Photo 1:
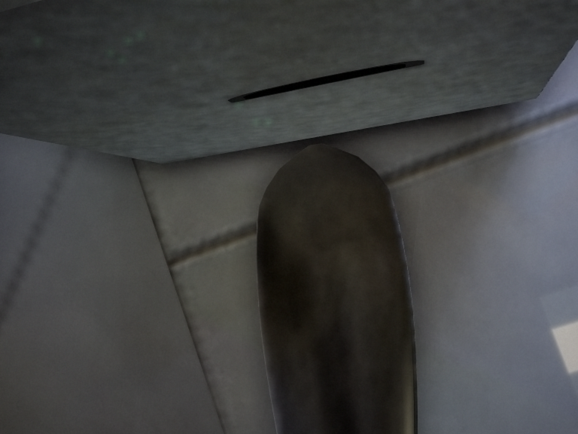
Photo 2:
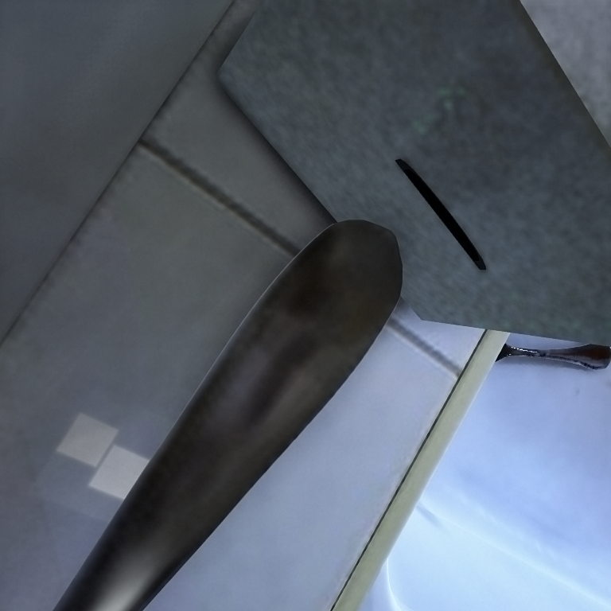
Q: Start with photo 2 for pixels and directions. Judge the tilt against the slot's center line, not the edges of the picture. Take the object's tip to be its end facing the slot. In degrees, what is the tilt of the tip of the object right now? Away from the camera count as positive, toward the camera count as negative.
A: +7°
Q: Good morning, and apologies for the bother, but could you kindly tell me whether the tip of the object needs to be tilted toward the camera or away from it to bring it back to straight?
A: Toward
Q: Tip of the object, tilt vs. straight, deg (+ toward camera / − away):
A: -7°
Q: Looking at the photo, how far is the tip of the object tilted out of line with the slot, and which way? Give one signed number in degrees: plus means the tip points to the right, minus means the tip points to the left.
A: -4°
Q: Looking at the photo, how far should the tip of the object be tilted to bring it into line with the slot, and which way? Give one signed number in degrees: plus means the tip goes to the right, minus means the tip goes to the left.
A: 4°
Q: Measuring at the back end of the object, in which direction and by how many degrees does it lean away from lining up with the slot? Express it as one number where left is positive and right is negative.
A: -4°
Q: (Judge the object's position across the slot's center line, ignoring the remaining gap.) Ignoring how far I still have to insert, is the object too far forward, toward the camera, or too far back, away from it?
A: It's too far back.
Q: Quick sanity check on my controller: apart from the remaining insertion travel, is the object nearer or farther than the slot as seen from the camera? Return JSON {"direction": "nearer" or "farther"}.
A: {"direction": "farther"}
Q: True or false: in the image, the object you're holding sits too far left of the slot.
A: True
